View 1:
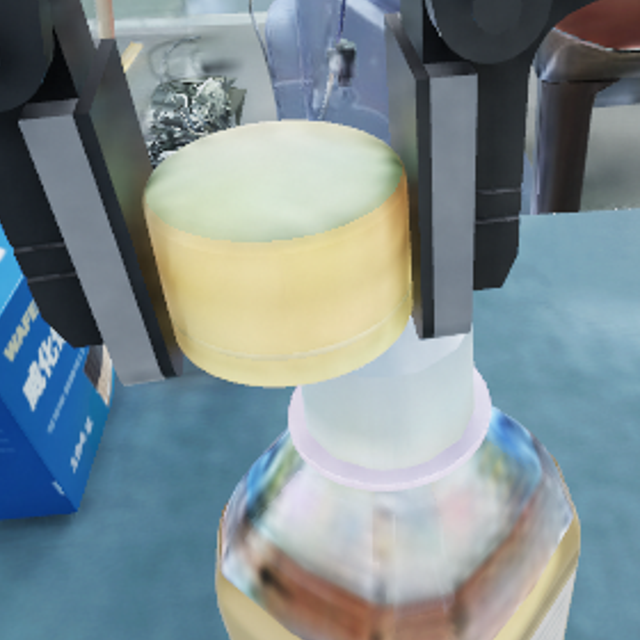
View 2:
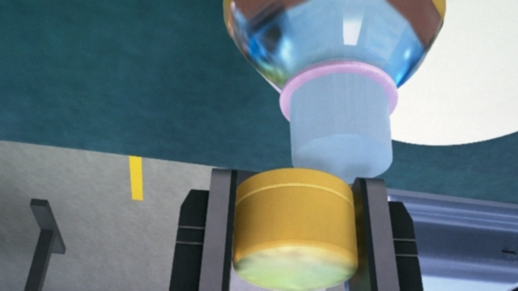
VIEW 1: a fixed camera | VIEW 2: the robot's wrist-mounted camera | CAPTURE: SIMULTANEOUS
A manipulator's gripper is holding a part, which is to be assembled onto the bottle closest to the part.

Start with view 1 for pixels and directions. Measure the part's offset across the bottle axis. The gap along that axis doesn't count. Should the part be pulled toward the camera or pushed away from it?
pushed

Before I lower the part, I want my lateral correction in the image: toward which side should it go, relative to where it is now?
The right.

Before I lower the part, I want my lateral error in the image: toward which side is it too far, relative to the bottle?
The left.

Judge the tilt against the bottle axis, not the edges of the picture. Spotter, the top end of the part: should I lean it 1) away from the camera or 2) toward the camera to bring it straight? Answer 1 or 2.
2

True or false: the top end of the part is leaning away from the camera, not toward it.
True

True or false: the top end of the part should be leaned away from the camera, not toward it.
False
